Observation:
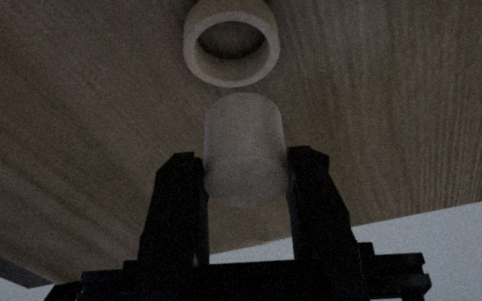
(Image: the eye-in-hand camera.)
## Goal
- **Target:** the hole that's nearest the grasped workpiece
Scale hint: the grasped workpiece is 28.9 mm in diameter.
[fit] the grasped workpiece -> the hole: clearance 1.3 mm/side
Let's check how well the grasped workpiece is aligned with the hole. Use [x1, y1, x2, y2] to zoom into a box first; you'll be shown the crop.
[100, 0, 370, 270]
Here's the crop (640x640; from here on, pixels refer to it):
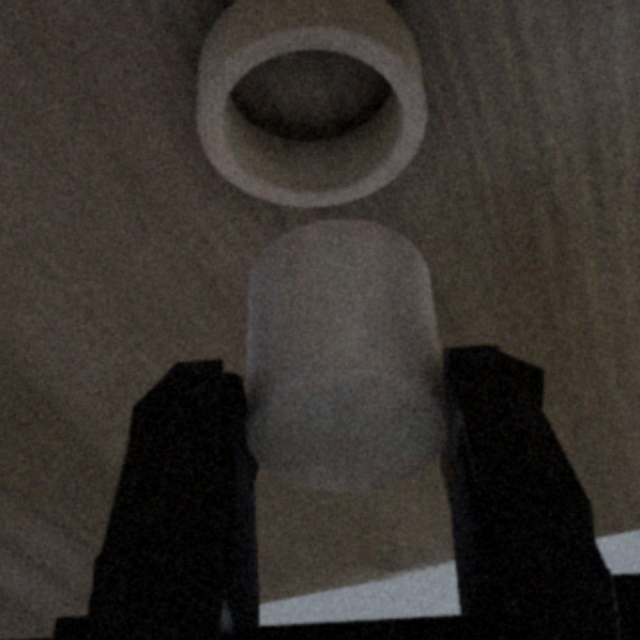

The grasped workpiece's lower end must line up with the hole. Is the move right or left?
Left

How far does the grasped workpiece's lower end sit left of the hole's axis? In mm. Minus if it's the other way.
-2.9

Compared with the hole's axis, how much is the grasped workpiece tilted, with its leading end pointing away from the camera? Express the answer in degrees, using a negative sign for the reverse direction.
+4

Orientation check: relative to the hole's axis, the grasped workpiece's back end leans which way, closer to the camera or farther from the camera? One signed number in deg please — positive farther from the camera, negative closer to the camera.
-4

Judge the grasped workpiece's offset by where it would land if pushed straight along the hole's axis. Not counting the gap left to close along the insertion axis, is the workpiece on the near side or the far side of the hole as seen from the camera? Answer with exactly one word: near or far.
far
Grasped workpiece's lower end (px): (339, 286)
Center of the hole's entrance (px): (312, 126)
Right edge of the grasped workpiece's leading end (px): (429, 281)
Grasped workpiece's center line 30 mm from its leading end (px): (347, 436)
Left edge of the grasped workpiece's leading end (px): (249, 291)
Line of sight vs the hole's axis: 40°
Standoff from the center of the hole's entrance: 35.2 mm
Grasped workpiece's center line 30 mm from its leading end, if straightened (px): (349, 444)
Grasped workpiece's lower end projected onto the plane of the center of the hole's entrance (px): (329, 139)
